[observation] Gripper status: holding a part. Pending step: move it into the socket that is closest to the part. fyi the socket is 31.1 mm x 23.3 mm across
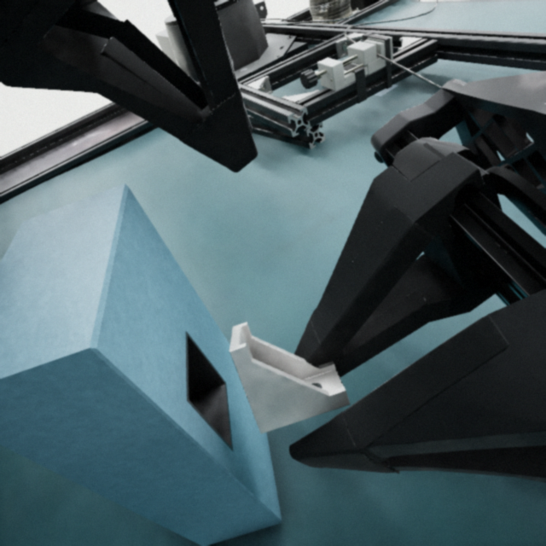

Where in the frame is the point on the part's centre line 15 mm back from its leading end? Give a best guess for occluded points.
(292, 362)
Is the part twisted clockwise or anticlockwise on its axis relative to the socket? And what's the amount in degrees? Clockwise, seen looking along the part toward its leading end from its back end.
28° clockwise
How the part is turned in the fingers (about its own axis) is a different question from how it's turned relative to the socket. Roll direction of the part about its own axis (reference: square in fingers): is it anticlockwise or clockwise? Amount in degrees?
29° clockwise
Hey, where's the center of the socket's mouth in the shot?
(209, 391)
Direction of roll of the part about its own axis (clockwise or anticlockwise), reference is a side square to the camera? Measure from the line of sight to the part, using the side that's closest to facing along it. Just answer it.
anticlockwise
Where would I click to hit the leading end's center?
(245, 377)
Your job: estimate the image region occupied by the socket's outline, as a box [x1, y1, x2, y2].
[187, 333, 231, 446]
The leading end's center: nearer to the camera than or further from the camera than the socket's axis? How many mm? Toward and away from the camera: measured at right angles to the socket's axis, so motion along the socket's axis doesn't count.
0.0 mm
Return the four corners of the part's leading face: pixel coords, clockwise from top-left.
(232, 325), (259, 397), (260, 434), (228, 352)
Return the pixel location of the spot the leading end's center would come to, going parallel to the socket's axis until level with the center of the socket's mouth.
(209, 389)
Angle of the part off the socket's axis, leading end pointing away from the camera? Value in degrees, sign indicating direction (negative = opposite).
-2
